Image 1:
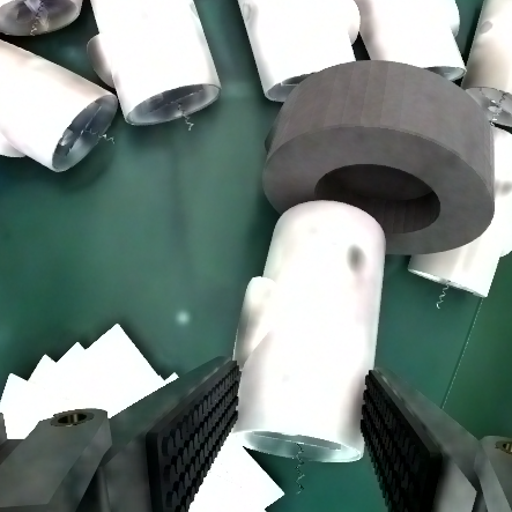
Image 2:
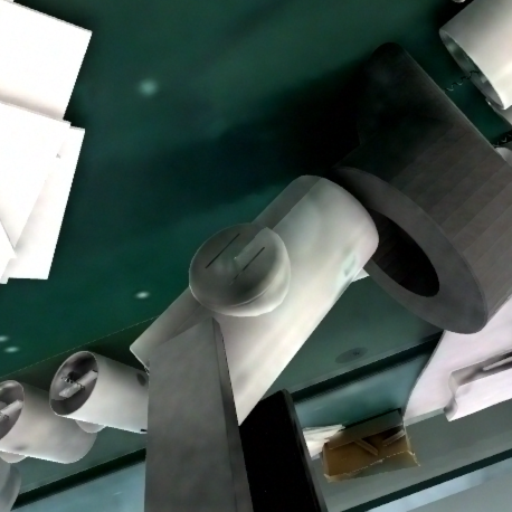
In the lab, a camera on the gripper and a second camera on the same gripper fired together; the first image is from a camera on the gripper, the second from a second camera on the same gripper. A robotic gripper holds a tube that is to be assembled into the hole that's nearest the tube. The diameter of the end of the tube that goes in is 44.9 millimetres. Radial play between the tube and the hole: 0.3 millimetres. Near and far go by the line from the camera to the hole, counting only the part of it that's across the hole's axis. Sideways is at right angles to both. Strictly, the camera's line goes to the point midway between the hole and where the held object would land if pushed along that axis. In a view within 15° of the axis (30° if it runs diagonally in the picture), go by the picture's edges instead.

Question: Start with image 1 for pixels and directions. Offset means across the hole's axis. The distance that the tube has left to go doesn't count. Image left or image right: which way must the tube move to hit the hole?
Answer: Image right
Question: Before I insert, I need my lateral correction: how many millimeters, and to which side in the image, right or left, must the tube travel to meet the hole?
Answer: 15 mm, right
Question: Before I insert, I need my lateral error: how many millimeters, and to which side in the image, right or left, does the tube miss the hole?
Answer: 15 mm, left
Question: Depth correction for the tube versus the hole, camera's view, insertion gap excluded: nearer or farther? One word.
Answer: nearer
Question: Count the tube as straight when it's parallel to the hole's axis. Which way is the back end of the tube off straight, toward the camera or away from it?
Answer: Toward the camera, by 10°.
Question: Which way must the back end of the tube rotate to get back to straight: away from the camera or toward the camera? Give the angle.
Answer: Away from the camera, 10°
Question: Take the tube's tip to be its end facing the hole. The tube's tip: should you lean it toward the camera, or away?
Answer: toward
